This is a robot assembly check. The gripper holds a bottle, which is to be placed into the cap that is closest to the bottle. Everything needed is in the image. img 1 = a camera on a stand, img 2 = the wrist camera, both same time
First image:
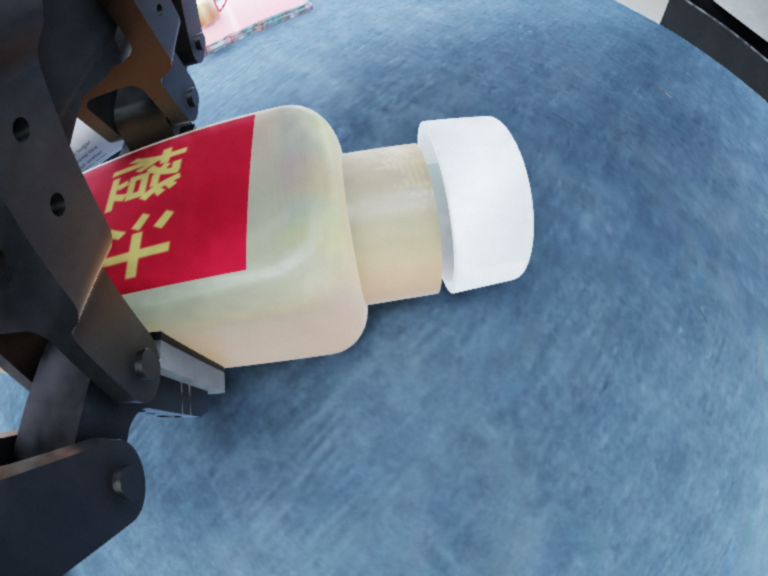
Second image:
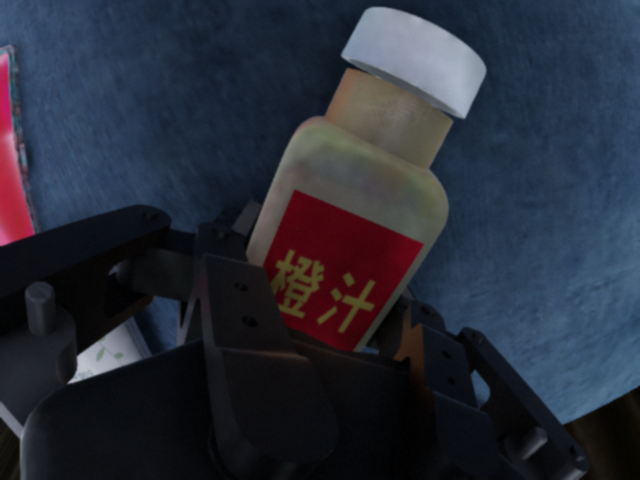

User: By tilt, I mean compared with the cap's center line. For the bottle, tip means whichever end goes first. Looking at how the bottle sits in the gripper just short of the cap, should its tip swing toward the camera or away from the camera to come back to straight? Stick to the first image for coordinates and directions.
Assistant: Its tip should swing 2° toward the camera.
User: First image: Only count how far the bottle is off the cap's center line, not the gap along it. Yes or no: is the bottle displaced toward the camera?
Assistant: No
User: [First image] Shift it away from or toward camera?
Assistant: Toward
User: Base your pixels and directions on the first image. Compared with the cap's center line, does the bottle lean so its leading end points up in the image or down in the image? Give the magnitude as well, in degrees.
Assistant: down, 1°
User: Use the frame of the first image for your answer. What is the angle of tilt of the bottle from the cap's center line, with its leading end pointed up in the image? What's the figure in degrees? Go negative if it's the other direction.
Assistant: -1
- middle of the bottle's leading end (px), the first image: (424, 218)
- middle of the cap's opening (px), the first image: (435, 207)
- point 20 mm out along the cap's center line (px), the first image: (348, 223)
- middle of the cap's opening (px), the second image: (403, 85)
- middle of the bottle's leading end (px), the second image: (400, 94)
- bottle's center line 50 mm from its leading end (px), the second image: (330, 234)
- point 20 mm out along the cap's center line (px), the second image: (373, 145)
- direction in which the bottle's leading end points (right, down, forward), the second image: [0.40, -0.82, -0.41]
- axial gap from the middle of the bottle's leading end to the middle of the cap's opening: 2.7 mm
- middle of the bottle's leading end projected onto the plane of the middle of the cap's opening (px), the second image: (404, 86)
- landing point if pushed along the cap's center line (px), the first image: (435, 216)
